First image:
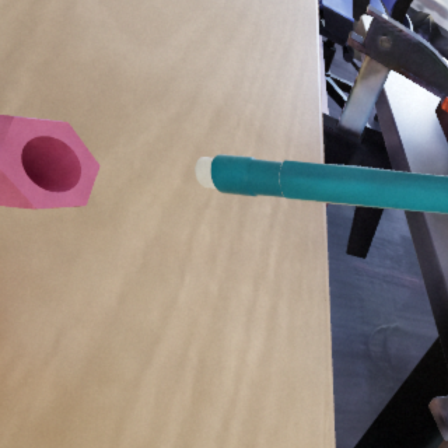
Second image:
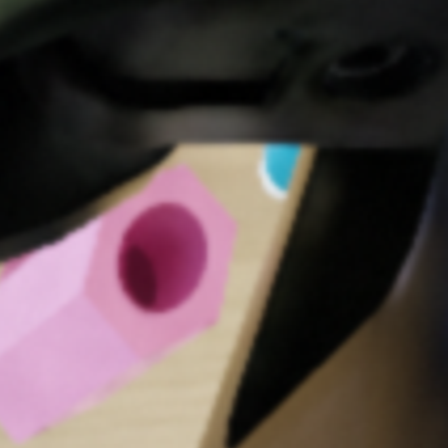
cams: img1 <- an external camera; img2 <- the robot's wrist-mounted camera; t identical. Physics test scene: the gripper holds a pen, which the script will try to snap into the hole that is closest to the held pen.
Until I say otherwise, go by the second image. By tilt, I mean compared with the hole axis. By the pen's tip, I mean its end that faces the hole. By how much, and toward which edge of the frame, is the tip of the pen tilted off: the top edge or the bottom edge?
4° toward the bottom edge
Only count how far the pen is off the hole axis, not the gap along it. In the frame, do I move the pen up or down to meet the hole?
up
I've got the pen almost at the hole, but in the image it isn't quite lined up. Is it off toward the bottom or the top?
bottom
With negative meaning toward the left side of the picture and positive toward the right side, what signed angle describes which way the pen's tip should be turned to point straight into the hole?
-7°
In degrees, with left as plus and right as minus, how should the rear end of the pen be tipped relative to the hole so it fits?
-7°
